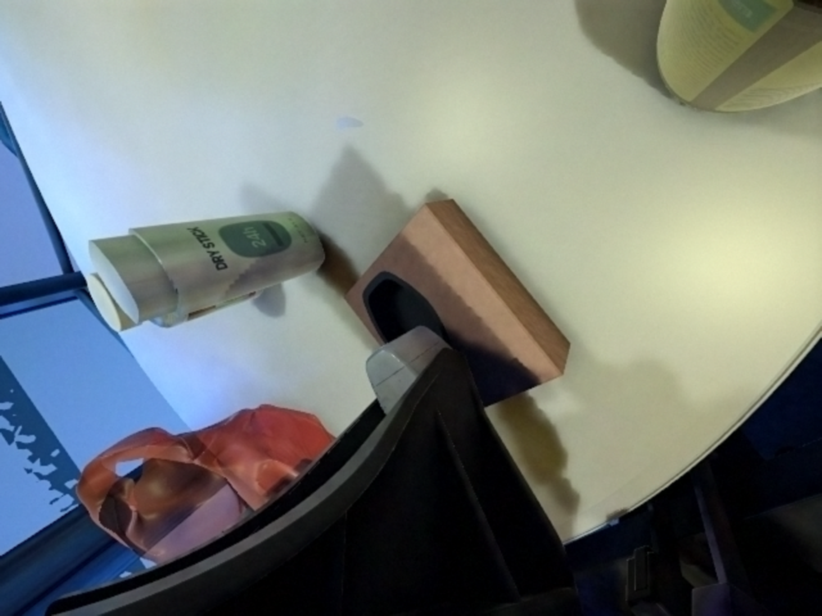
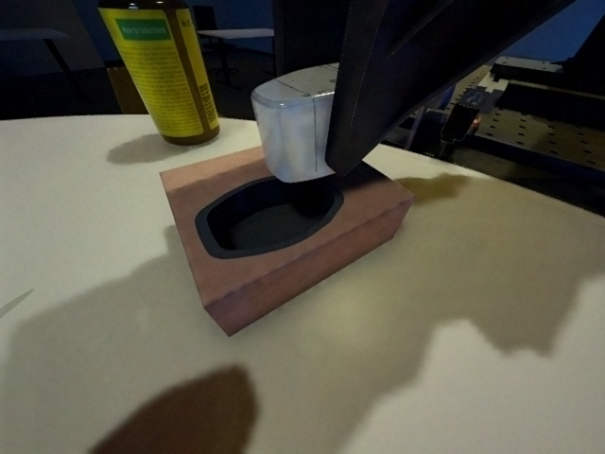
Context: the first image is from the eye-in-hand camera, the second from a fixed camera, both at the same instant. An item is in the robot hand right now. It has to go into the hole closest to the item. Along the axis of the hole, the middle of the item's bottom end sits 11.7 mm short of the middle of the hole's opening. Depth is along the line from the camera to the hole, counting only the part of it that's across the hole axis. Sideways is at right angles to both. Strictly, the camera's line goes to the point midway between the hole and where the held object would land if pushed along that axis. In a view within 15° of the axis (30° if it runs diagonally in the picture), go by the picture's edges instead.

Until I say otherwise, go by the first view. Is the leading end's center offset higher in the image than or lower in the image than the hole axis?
lower
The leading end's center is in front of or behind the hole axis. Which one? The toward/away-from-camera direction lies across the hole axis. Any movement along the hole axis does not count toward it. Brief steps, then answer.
The first view: leading end at x=437, y=371, hole at x=405, y=324
The second view: leading end at x=319, y=153, hole at x=274, y=206
Let g be the gap along the axis, d the offset away from the first view's camera, and s the offset downward in the first view
s ≈ 27.2 mm
In the first view it looks 0.9 mm out along the axis: 0.66 g + 0.75 d - 0.1 s = 0.9
In the second view it looks 20.7 mm out along the axis: 0.74 g - 0.59 d + 0.32 s = 20.7
Solving: g = 11.8 mm, d = -5.5 mm
Answer: in front
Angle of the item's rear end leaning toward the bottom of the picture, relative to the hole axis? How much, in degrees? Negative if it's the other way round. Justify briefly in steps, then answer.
Leading end at x=437, y=371
10 mm back along its center line: x=425, y=381
If it were straight, that would be at x=426, y=383
The difference has a component of 2.2 px toward the top of the picture
At about 2.33 px/mm, that's 2.2 / 2.33 = 0.9 mm
Its rear end leans asin(0.9 / 10) = 5° that way, so its leading end points toward the bottom of the picture
Answer: -5
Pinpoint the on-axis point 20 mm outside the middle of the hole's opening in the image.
x=382, y=341
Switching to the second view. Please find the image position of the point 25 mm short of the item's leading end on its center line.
x=318, y=84
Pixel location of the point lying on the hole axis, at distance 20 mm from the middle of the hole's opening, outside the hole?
x=269, y=161
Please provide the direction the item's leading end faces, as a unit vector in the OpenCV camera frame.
[0.07, 0.64, 0.77]
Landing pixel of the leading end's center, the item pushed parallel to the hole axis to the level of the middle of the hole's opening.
x=317, y=176
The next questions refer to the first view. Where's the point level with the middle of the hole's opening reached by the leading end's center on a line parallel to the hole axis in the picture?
x=448, y=359
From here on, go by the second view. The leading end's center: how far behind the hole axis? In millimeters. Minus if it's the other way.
20.8
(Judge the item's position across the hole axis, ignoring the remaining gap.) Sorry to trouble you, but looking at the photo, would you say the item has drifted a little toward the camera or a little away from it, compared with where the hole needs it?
away
